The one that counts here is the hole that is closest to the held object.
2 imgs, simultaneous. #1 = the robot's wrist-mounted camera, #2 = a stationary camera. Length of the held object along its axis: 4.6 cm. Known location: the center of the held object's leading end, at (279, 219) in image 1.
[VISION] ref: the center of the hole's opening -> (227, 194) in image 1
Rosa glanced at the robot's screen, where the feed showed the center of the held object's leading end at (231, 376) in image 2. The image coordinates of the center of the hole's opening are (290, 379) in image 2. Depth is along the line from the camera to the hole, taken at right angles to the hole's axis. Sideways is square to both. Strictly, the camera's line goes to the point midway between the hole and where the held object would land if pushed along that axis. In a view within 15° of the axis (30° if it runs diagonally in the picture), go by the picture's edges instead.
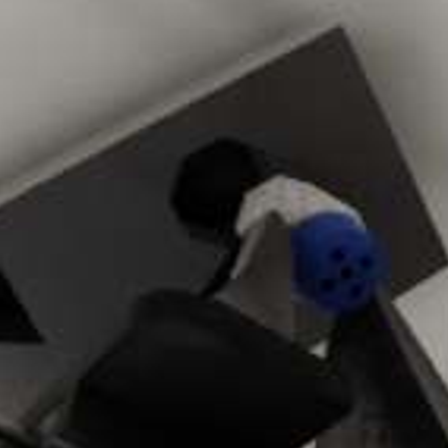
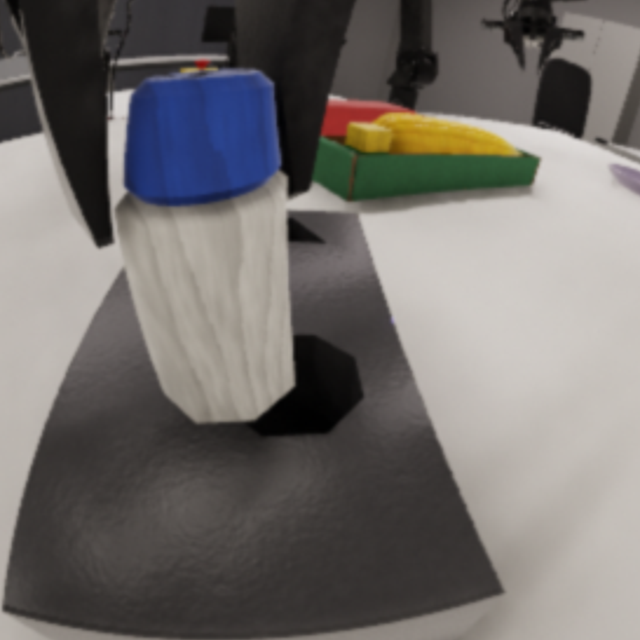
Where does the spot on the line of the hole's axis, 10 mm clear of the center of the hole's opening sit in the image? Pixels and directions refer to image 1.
(235, 201)
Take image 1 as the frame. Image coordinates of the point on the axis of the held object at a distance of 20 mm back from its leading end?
(305, 240)
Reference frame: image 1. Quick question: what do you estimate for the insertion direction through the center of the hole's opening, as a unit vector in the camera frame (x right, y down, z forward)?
[-0.27, -0.09, 0.96]
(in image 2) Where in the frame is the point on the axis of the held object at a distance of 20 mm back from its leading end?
(210, 270)
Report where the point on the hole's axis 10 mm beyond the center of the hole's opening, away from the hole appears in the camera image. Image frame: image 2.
(289, 338)
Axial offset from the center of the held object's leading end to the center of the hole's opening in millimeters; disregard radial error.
8.6 mm
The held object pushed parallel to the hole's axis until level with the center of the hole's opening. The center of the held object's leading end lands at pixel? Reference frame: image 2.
(237, 411)
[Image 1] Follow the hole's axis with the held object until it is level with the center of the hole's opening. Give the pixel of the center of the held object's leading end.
(271, 213)
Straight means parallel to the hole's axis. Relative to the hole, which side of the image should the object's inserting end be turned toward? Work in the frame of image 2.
Left
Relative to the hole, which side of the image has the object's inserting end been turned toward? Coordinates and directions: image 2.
Right
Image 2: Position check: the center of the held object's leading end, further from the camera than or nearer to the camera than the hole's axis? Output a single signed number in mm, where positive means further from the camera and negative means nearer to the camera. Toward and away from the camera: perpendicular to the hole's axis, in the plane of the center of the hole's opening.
-6.9
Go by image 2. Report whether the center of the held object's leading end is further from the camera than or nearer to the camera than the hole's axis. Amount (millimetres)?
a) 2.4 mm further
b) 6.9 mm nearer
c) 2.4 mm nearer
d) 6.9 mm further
b
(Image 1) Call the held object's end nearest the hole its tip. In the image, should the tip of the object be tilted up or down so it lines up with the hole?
down
